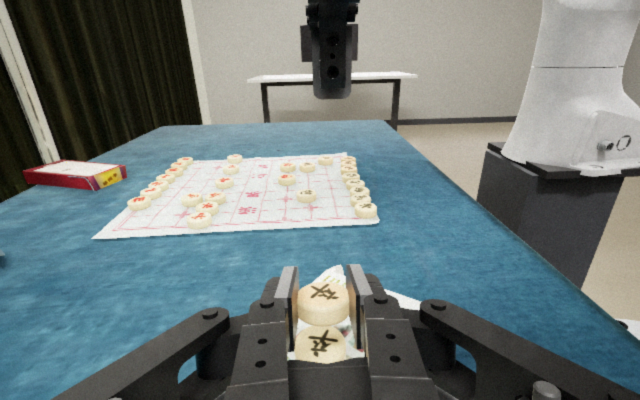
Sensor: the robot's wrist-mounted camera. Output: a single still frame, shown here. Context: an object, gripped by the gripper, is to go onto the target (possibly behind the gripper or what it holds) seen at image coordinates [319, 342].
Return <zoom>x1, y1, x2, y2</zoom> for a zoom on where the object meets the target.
<zoom>250, 270, 360, 380</zoom>
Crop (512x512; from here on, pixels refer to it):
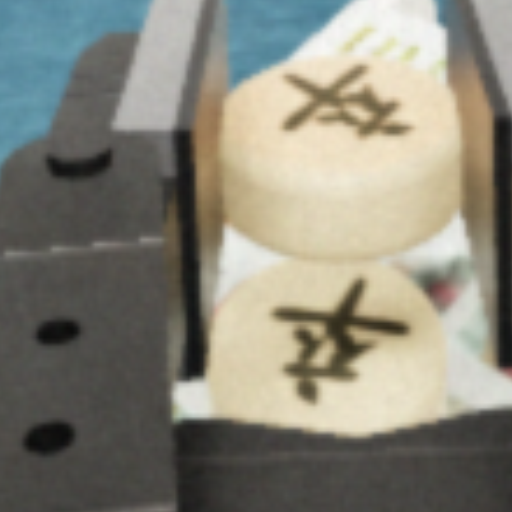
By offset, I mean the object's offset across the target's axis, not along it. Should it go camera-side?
Yes.
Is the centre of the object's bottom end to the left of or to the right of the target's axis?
right
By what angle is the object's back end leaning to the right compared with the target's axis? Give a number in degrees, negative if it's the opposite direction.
0
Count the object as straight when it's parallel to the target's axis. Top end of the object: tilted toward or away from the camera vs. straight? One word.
away
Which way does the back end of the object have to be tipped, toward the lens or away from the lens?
Toward the lens
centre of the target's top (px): (325, 336)
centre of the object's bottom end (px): (342, 195)
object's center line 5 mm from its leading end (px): (341, 151)
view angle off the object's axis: 58°
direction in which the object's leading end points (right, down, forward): [0.03, 0.97, 0.22]
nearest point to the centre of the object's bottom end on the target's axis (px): (321, 211)
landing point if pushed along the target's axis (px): (345, 319)
